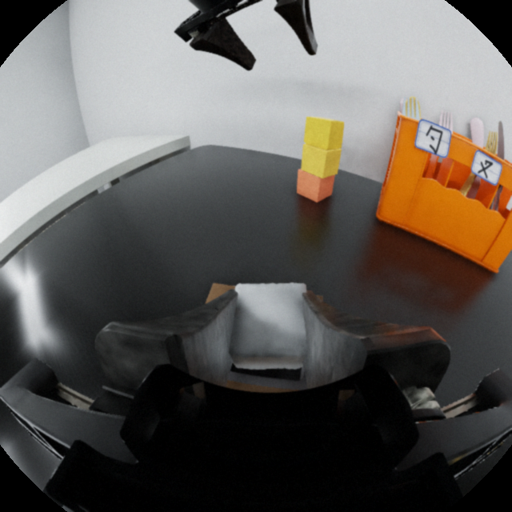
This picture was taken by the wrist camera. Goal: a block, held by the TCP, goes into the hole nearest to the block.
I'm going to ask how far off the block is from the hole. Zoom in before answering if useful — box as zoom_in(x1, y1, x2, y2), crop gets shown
zoom_in(210, 260, 350, 400)
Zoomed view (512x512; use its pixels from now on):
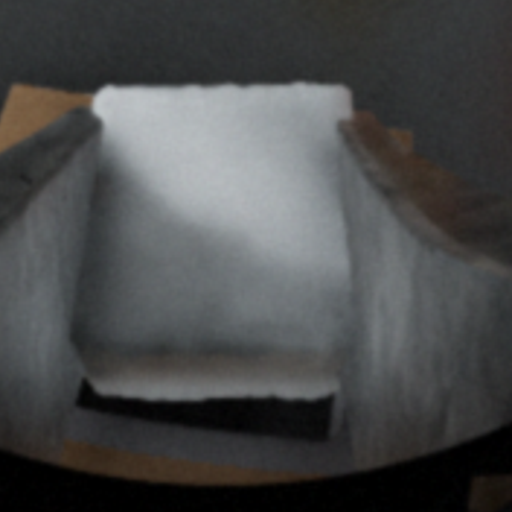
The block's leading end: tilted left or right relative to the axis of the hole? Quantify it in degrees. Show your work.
Leading end at [215, 284]
20 mm back along its center line: [215, 230]
If it were straight, that would be at [217, 215]
The difference has a component of 2.0 px left
At about 8.34 px/mm, that's 2.0 / 8.34 = 0.2 mm
Its rear end leans asin(0.2 / 20) = 1° that way, so its leading end points right
Final answer: right, 1°
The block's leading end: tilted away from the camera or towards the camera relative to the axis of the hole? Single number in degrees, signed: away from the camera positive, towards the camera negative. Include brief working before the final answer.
If it were straight, the block would be seen about 25° from end-on
It's seen about 19° from end-on
Its rear end leans 25 - 19 = 6° towards the camera, so its leading end points away from the camera
Final answer: 6
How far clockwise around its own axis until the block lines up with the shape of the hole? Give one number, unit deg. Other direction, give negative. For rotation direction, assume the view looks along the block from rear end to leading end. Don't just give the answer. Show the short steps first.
Across its leading end, its midline runs from [94, 281] to [336, 283]
Matched to the hole, that would run from [96, 266] to [335, 298]
So it's rolled about 8° counterclockwise
Final answer: 8
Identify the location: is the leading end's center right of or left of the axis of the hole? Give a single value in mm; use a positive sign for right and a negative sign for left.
-0.3
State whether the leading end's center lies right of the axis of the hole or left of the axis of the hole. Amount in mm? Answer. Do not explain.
left, 0.3 mm
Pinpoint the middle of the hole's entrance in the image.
[216, 296]
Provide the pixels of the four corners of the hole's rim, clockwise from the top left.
[112, 164], [360, 195], [342, 445], [48, 401]
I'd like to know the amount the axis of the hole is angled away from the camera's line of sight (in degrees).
24°
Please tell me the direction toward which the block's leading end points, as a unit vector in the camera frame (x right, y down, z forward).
[0.05, 0.65, 0.76]
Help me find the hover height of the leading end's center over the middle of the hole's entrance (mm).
2.0 mm
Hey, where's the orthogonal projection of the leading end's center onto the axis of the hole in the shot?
[216, 290]
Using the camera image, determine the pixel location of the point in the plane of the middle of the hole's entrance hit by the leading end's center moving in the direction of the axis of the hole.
[214, 290]
